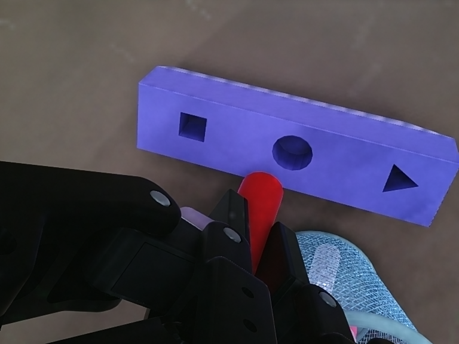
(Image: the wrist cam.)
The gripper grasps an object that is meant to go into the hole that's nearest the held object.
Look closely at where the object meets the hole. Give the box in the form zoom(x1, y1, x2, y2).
zoom(190, 60, 370, 240)
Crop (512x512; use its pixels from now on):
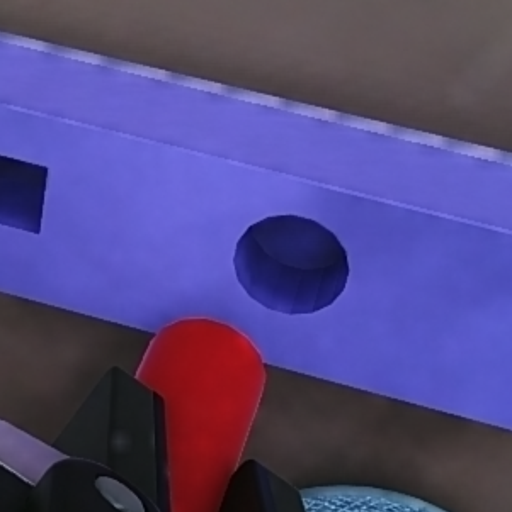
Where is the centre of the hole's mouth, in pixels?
(290, 265)
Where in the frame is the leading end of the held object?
(209, 358)
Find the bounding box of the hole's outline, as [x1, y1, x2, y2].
[234, 215, 348, 314]
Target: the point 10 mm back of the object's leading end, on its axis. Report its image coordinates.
(187, 413)
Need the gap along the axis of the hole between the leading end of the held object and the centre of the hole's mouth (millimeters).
30.0
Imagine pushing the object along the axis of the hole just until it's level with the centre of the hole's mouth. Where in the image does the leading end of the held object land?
(251, 243)
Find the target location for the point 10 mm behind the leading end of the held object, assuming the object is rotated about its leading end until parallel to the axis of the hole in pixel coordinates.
(192, 404)
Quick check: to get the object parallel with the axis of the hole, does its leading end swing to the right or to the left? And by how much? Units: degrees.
1.2° left
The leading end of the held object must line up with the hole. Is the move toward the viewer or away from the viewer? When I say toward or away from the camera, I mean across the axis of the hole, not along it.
Away
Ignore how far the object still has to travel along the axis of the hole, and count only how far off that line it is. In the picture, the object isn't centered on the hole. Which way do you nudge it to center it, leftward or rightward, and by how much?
Rightward, 6.2 mm
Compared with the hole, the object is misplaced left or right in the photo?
Left
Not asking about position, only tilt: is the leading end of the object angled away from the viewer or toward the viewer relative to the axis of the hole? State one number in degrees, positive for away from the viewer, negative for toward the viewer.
-8.7
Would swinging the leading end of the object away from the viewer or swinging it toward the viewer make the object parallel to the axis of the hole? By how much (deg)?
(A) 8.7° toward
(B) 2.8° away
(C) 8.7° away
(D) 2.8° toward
C
